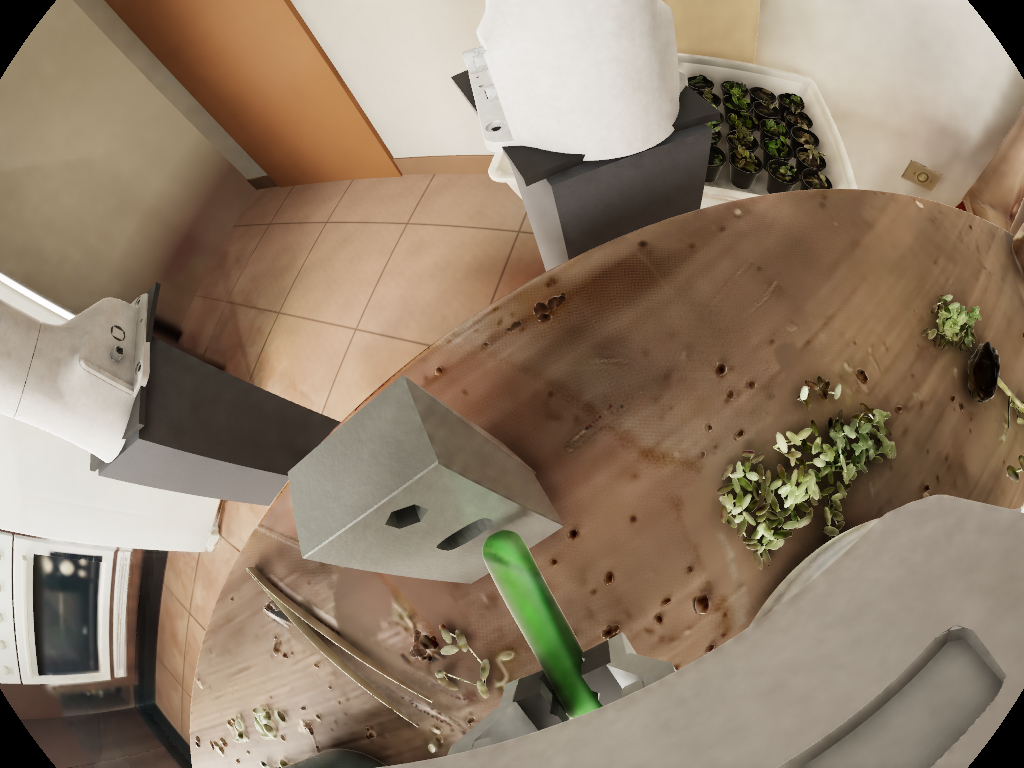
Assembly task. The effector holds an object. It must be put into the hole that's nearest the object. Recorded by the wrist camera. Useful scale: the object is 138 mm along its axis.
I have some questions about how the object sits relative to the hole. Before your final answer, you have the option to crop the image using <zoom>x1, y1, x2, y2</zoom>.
<zoom>350, 450, 580, 680</zoom>
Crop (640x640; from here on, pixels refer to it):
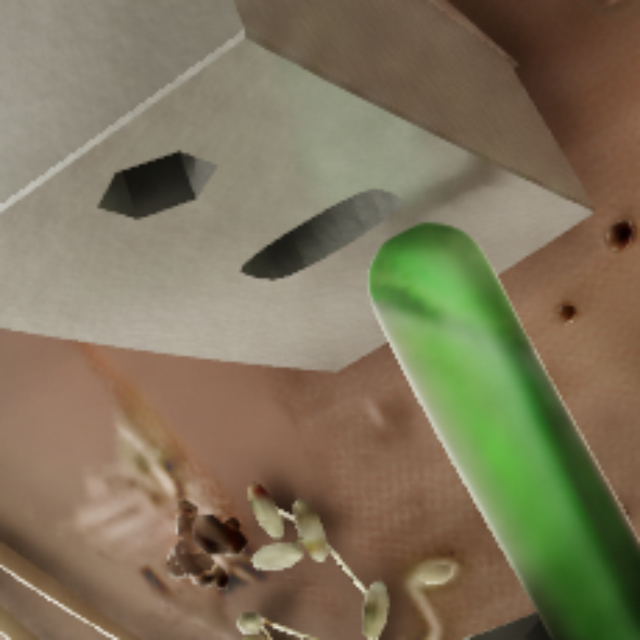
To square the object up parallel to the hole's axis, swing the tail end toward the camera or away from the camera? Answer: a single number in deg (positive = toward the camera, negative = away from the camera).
+8
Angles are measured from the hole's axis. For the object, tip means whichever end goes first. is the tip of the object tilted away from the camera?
no
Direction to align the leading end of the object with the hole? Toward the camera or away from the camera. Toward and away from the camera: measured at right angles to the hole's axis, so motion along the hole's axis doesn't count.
Toward
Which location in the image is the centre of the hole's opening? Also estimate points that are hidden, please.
(322, 236)
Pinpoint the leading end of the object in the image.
(405, 233)
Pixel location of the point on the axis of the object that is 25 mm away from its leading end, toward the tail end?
(495, 413)
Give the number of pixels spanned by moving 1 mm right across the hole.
8.1
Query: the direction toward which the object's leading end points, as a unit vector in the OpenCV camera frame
[-0.43, -0.76, 0.49]
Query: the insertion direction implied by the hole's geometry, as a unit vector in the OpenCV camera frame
[-0.43, -0.67, 0.61]
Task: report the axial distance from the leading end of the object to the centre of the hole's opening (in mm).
3.2 mm
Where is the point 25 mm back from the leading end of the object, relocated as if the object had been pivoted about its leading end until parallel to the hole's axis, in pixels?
(496, 409)
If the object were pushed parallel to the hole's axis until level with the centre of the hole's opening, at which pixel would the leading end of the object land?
(394, 211)
